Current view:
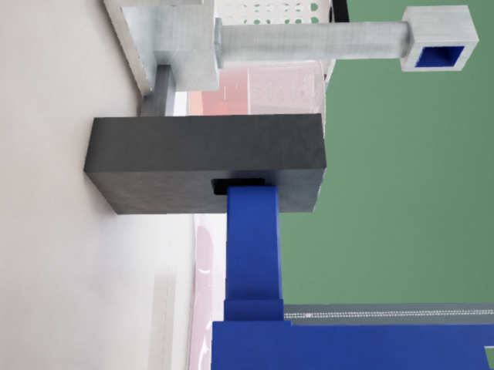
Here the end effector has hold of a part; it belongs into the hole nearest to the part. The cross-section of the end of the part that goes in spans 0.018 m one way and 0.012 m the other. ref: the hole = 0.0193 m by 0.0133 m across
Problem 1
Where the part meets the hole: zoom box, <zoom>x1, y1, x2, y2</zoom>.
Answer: <zoom>140, 100, 410, 370</zoom>
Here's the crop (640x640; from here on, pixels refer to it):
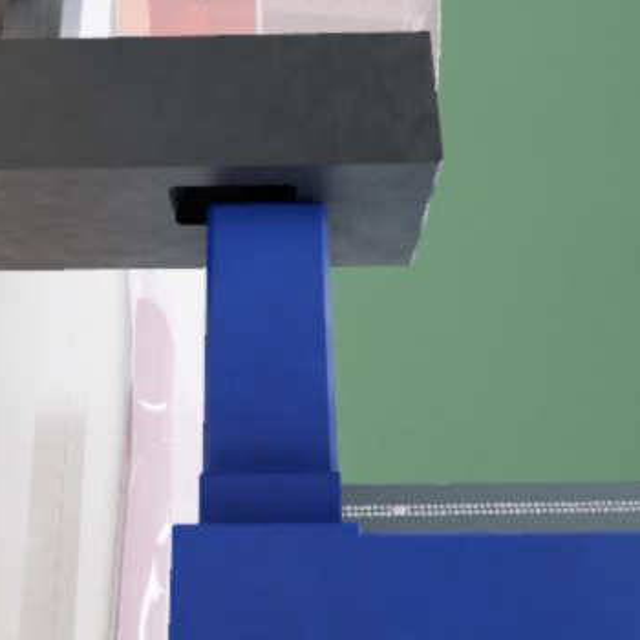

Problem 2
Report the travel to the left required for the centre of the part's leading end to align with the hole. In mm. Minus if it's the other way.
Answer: 5.2

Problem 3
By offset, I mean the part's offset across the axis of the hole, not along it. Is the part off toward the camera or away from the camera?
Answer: away from the camera

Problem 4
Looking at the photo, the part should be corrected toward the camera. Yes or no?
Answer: Yes
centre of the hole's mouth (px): (234, 205)
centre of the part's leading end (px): (267, 217)
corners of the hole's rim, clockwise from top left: (167, 186), (297, 184), (296, 223), (176, 225)
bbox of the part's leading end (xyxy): [207, 198, 327, 234]
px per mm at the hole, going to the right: 6.5
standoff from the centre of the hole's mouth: 1.2 mm
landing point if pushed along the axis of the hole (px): (267, 210)
